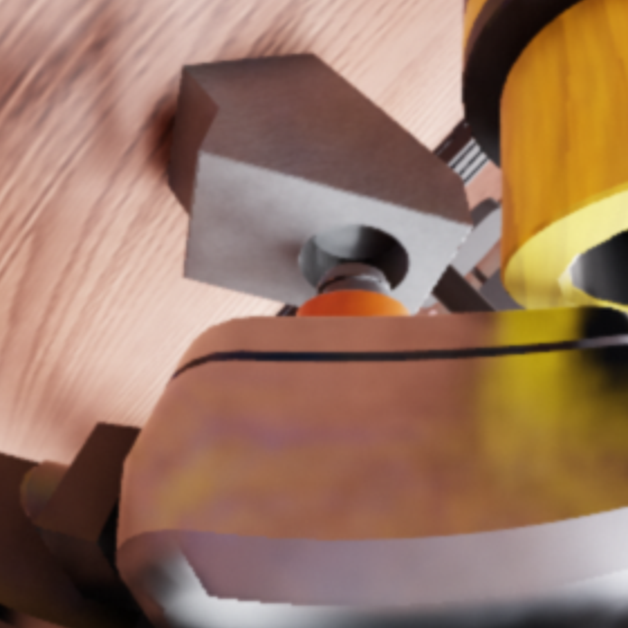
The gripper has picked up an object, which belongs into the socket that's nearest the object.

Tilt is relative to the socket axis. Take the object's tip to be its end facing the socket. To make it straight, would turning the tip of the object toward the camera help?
No
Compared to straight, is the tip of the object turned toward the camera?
Yes
